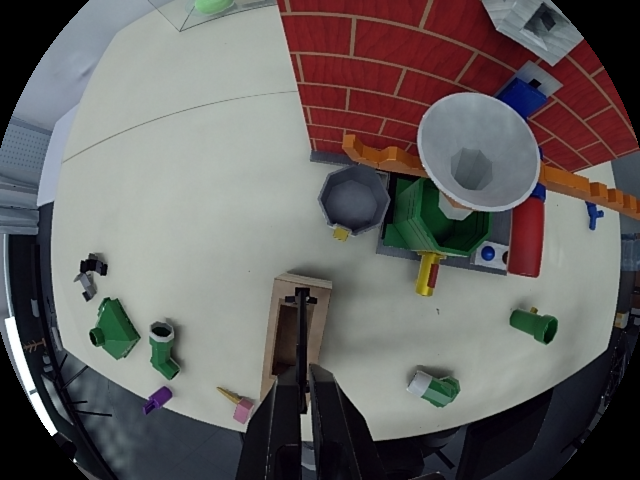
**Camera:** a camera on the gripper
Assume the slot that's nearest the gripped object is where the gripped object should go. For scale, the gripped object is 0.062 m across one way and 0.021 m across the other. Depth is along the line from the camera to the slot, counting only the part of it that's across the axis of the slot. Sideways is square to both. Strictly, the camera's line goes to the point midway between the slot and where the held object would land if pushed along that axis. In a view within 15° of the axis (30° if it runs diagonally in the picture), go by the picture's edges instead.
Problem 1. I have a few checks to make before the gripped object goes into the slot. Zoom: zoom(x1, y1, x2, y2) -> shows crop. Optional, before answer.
zoom(150, 210, 420, 480)
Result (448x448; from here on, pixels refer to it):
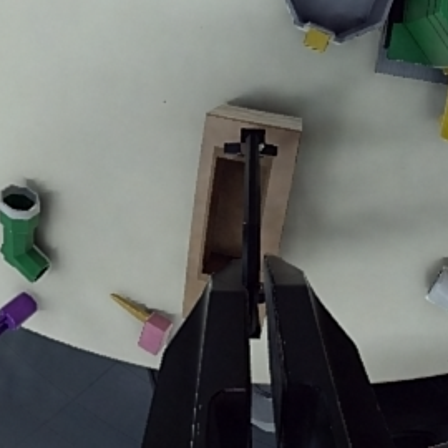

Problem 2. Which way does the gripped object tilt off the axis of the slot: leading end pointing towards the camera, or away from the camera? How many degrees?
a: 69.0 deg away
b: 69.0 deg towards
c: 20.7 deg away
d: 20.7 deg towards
c

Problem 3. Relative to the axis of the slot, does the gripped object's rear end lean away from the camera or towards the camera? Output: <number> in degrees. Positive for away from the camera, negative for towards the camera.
-20.7

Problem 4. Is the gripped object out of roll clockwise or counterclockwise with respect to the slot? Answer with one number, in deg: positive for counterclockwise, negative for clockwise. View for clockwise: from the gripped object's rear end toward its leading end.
+8.3

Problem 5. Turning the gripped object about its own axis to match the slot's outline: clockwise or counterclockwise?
clockwise

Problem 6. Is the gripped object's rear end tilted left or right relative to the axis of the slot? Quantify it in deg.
right, 1.2 deg

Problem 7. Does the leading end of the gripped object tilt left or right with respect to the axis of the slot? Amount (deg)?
left, 1.2 deg

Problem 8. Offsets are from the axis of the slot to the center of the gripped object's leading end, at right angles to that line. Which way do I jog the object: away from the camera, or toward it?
away

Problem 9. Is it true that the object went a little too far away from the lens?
No
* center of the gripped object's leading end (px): (248, 220)
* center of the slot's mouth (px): (232, 224)
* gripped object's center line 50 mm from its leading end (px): (249, 235)
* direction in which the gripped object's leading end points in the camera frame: [-0.09, 0.35, 0.93]
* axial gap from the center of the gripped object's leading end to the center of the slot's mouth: 19.6 mm
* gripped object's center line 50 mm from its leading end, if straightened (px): (225, 284)
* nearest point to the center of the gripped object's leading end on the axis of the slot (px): (224, 242)
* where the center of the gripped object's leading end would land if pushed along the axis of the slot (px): (254, 203)
